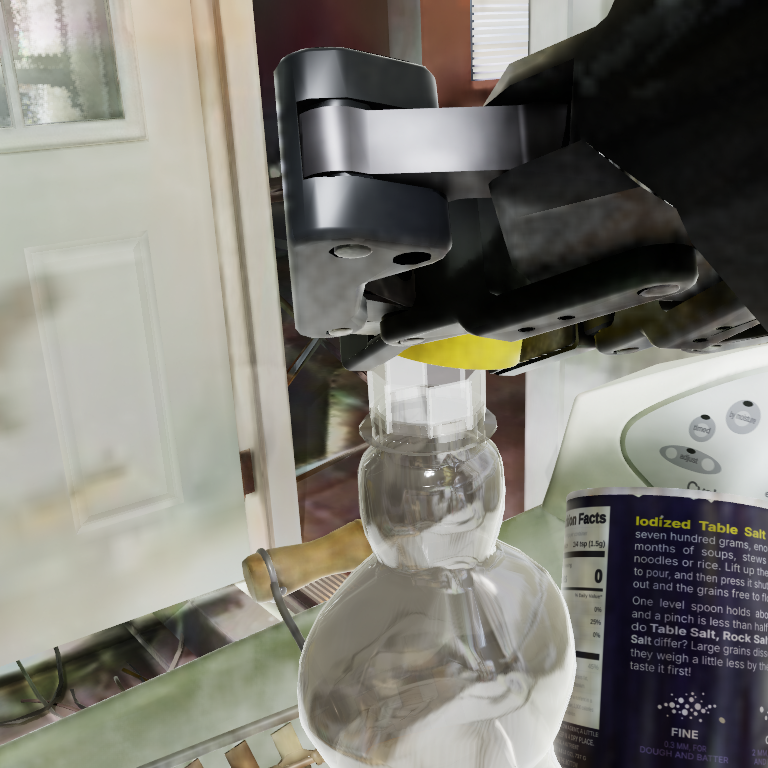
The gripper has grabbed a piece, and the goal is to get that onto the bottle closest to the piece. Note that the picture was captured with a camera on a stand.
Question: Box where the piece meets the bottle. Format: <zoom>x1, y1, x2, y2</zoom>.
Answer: <zoom>340, 270, 630, 560</zoom>
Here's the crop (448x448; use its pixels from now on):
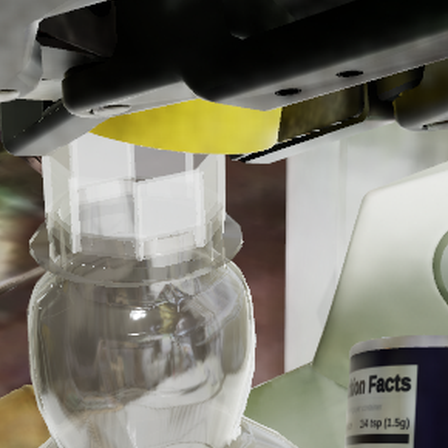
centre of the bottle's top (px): (132, 151)
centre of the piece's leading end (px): (167, 126)
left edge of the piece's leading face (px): (58, 112)
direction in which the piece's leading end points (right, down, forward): [-0.12, 0.96, 0.25]
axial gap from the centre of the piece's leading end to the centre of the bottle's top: 4.8 mm
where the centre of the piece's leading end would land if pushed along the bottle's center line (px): (167, 154)
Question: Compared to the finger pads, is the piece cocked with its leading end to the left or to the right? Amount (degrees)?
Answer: 1° right
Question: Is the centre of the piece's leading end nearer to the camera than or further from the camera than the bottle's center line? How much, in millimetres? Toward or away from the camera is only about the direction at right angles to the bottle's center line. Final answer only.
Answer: 2.1 mm nearer
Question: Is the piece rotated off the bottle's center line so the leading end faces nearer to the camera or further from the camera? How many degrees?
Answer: 6° nearer
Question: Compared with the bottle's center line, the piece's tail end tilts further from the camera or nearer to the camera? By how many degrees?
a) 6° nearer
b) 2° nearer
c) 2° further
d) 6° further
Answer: d
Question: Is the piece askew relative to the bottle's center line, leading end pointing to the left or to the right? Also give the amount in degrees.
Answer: 9° left
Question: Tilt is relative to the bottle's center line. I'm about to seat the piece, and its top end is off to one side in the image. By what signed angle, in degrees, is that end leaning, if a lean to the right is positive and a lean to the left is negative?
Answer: 9°
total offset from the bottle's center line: 5.9 mm
